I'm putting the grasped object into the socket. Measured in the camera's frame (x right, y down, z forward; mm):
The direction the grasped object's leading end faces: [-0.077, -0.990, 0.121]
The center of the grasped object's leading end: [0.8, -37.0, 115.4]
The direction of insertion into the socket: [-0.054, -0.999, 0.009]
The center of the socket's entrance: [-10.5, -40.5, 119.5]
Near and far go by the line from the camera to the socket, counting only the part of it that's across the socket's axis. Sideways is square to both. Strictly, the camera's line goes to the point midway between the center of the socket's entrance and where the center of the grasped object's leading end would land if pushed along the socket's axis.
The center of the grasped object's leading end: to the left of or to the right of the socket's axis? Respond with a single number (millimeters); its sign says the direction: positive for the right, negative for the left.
11.0
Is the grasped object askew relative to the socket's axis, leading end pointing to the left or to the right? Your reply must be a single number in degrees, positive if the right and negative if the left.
-1.2
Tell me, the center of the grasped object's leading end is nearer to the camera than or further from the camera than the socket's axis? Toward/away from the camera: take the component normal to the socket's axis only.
Nearer
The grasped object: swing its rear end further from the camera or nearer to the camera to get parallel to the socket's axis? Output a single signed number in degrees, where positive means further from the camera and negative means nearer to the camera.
6.5
